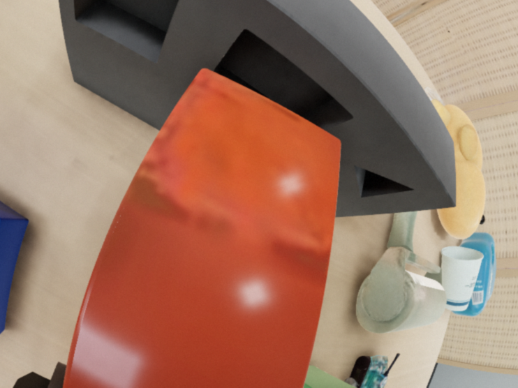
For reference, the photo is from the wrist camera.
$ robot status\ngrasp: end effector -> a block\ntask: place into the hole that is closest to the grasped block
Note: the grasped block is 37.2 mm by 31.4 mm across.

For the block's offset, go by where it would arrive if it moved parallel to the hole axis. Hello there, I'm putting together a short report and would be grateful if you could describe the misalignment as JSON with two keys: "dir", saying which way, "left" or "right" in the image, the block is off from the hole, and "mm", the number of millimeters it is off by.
{"dir": "left", "mm": 0.8}
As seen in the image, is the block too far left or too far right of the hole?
Too far left
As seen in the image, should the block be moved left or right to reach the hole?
Right
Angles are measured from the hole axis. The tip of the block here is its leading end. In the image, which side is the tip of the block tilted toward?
Left
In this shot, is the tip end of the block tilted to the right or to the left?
It's tilted to the left.
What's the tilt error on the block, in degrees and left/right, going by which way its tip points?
3° left
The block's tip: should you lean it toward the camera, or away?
toward
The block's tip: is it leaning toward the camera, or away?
away
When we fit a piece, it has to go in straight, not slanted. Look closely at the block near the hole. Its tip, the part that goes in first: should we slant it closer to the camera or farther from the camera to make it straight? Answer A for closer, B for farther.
A
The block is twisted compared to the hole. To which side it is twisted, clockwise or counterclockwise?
Counterclockwise
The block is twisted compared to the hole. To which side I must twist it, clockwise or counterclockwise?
Clockwise
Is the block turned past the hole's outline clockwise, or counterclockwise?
counterclockwise
